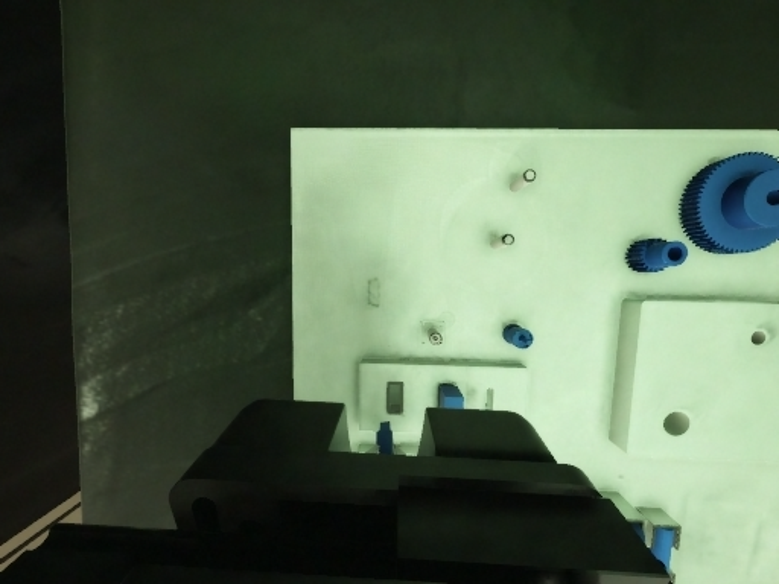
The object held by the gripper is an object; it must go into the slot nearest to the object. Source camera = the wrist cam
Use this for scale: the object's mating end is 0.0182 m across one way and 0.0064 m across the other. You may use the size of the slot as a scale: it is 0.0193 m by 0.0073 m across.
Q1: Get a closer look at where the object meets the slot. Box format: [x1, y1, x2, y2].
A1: [300, 350, 460, 510]
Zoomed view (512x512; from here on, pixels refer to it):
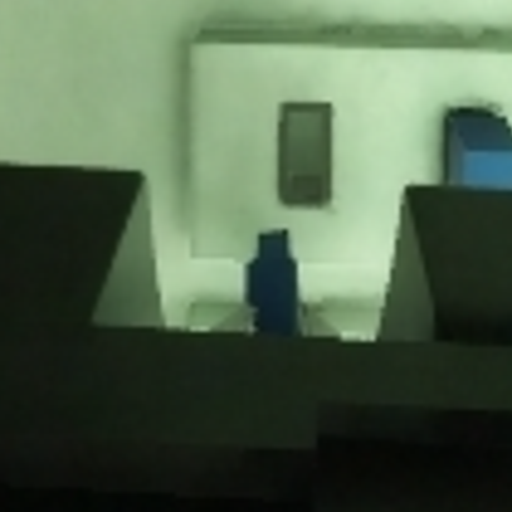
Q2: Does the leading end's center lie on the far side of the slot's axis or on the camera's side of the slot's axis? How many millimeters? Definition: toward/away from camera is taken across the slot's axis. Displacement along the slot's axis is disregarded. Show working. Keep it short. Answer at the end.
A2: Leading end at (279, 273), slot at (304, 154)
Gap along the axis ≈ 14.5 mm
Pushed straight in, it lands at (281, 228)
Its miss has a component of 75.1 px away from the camera
Scale that way ≈ 4.38 px/mm
Offset = 75.1 / 4.38 = 17.1 mm
Final answer: far side, 17.1 mm
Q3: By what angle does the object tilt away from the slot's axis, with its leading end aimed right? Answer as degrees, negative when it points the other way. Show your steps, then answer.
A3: Leading end at (279, 273)
10 mm back along its center line: (277, 310)
If it were straight, that would be at (277, 309)
The difference has a component of 0.4 px right
At about 5.31 px/mm, that's 0.4 / 5.31 = 0.1 mm
Its rear end leans asin(0.1 / 10) = 1° that way, so its leading end points left
Final answer: -1
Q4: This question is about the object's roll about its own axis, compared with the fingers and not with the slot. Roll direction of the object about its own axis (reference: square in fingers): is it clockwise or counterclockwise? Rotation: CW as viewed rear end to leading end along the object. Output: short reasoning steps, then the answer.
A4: Across its leading end, its midline runs from (263, 274) to (294, 271)
Square in the fingers, that would run from (263, 272) to (295, 274)
So it's rolled about 9° counterclockwise
Final answer: counterclockwise
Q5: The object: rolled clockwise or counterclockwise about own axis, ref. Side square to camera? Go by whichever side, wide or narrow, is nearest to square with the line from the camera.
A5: counterclockwise
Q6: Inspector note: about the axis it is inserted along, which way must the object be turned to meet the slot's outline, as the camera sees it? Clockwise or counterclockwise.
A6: clockwise
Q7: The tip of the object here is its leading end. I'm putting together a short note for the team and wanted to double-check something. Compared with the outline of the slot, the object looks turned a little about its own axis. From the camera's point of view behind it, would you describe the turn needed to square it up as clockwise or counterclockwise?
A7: Clockwise
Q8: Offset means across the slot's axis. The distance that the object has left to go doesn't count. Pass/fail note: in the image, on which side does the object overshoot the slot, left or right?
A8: Left
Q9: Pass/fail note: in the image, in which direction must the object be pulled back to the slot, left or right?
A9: Right
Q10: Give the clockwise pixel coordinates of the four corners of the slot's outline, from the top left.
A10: (289, 111), (322, 112), (320, 197), (287, 196)
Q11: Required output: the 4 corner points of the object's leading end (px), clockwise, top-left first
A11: (257, 232), (289, 229), (300, 313), (268, 316)
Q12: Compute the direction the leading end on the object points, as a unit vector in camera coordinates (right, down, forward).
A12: [0.02, -0.09, 1.00]
